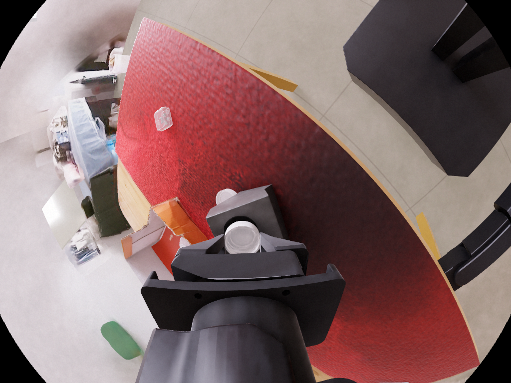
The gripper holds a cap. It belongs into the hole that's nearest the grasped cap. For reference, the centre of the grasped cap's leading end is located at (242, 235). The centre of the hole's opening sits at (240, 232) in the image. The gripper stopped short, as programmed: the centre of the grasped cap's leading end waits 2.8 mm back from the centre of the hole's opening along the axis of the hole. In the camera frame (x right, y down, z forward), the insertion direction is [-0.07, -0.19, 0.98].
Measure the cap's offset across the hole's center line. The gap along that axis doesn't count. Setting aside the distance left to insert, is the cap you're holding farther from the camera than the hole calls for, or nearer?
Farther

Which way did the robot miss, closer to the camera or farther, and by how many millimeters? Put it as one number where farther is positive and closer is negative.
+2.1 mm

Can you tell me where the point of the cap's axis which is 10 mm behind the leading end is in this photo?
(242, 240)

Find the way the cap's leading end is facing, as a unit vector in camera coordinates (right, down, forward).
[-0.07, -0.30, 0.95]

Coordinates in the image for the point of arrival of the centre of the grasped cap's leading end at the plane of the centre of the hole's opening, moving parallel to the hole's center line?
(242, 234)

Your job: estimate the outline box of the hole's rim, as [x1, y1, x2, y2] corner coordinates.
[223, 215, 257, 247]

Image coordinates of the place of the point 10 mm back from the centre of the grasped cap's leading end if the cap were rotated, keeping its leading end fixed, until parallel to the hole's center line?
(242, 239)

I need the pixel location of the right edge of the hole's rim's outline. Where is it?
(258, 231)
